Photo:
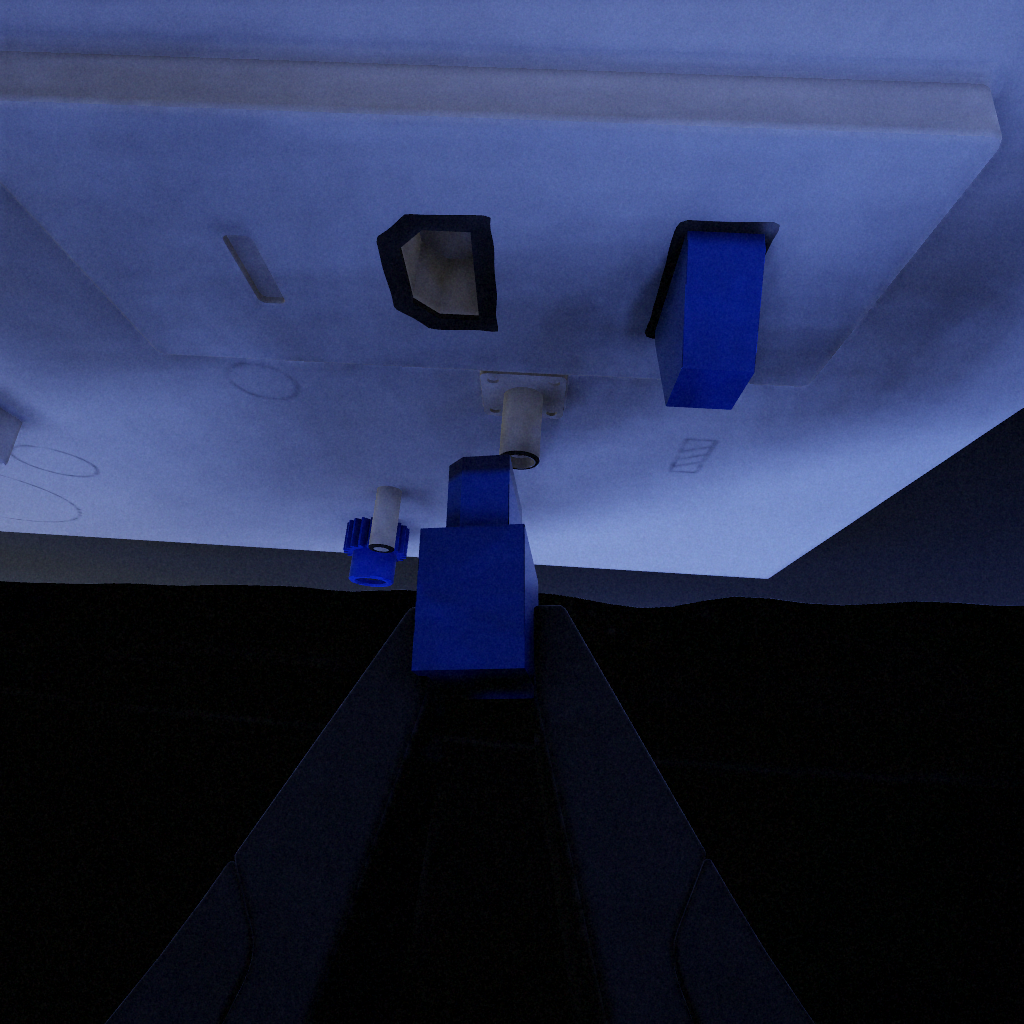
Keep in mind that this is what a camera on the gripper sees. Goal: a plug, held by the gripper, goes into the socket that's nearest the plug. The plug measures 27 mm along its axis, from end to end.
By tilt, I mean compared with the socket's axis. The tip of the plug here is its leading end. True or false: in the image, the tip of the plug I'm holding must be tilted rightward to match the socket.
True
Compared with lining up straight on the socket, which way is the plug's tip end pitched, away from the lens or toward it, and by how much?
Away from the lens, 5°
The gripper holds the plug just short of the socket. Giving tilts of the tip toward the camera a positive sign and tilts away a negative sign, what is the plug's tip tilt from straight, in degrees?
-5°
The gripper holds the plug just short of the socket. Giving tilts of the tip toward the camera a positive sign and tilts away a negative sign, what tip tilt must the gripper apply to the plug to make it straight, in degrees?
+5°
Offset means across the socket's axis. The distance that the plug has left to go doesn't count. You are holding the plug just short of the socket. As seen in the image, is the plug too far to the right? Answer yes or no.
Yes
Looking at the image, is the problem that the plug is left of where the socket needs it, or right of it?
It's right of it.
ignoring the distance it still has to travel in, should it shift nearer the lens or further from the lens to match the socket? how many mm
nearer the lens, 4.7 mm
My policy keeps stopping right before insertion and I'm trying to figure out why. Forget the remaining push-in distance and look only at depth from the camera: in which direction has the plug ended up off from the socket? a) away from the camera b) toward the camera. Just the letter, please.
a
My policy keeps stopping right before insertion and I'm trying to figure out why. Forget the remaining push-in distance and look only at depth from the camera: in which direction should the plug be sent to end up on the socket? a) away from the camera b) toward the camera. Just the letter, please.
b
